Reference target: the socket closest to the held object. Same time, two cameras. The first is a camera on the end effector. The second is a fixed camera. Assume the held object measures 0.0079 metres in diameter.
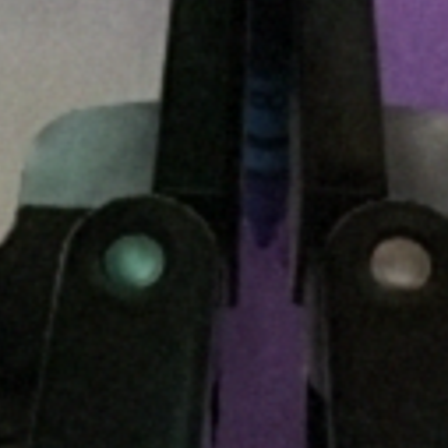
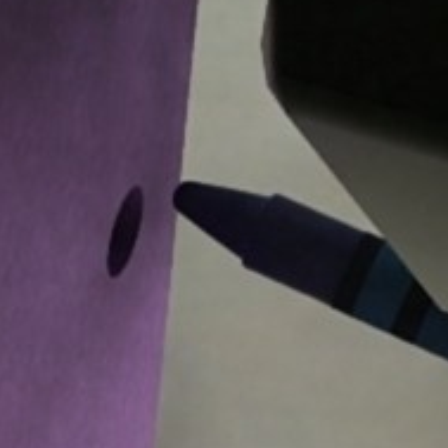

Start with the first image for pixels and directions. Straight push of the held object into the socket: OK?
No. Swing the held object's tail end 5° left and 8° towards the camera, pivoting on its leading end. Shift the held object 6 mm right. Then slide it straight in.
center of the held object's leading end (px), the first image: [262, 243]
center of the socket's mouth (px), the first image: [305, 248]
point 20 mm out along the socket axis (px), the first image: [302, 173]
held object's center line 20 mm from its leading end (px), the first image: [266, 150]
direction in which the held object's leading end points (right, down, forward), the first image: [0.00, 0.75, 0.67]
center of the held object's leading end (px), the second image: [174, 191]
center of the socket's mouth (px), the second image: [125, 232]
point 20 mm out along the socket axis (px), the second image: [327, 288]
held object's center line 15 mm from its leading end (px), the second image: [316, 255]
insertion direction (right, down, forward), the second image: [-0.93, -0.29, 0.24]
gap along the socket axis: 3 mm
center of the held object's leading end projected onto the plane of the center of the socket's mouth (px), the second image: [149, 184]
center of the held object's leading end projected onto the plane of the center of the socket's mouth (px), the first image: [263, 252]
